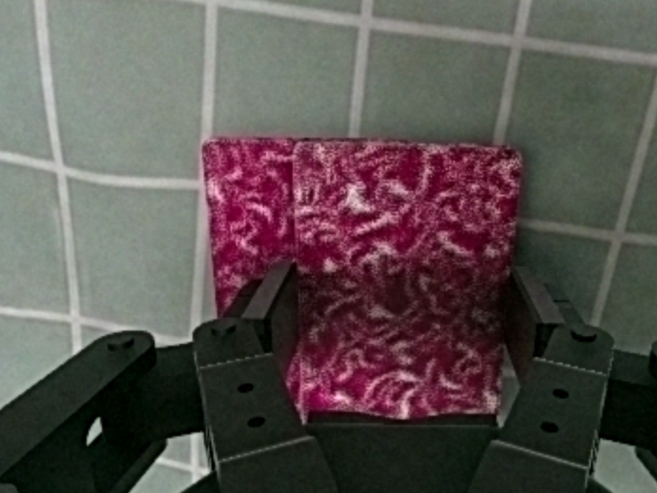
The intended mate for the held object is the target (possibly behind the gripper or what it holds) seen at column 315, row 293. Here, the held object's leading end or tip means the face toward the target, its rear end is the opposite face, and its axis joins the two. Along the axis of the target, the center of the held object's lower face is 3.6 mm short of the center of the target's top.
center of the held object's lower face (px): (402, 299)
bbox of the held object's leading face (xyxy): [293, 141, 511, 433]
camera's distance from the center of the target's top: 16.5 cm
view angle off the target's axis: 26 degrees
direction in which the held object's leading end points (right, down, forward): [0.00, -0.29, 0.96]
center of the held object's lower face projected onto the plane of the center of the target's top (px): (402, 293)
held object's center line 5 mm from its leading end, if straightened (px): (402, 307)

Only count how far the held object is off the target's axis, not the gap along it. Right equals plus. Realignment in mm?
-25 mm

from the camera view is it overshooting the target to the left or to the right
to the right

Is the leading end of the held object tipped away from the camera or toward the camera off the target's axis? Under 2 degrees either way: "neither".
neither

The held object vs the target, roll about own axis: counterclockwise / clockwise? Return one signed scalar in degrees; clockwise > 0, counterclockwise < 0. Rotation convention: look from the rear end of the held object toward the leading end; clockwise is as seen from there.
0
